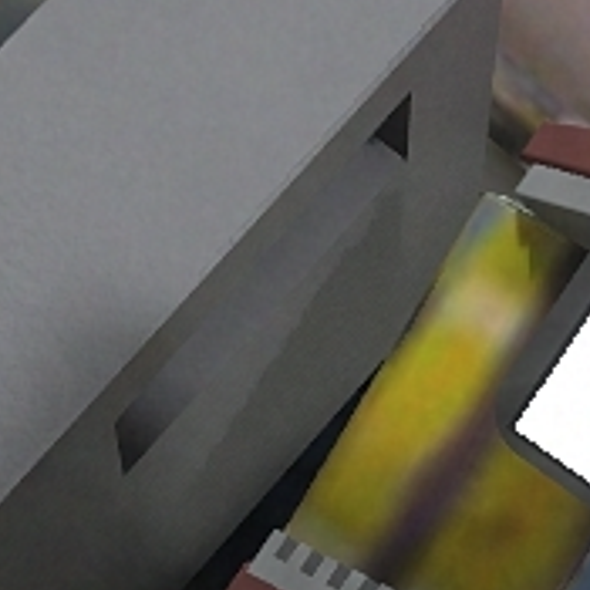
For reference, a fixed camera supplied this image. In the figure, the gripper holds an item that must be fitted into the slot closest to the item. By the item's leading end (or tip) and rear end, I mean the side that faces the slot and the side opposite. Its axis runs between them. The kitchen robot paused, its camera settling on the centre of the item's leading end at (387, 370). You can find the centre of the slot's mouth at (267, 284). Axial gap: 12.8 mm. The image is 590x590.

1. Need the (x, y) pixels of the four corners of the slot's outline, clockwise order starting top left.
(411, 89), (407, 160), (123, 477), (113, 419)
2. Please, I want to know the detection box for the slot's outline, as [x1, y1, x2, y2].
[113, 89, 411, 477]
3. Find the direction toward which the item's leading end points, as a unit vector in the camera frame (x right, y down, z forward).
[-0.84, -0.51, 0.22]
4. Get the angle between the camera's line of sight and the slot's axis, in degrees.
75°
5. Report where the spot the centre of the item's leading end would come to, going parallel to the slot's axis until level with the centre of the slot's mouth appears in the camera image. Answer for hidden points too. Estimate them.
(270, 280)
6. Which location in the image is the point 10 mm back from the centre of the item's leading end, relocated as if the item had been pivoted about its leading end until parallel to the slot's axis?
(482, 441)
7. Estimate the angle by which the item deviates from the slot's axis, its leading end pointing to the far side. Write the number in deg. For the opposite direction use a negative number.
-4
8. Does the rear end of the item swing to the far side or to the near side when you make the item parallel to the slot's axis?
Near side
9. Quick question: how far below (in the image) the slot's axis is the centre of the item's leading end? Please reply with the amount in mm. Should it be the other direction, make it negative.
-0.4
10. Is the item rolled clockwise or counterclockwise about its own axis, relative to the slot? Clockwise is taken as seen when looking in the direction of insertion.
Counterclockwise
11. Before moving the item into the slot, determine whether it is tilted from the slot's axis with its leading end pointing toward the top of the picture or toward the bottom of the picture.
Down
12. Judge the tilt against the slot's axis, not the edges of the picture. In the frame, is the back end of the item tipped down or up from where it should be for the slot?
up
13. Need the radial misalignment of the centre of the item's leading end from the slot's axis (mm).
0.4 mm
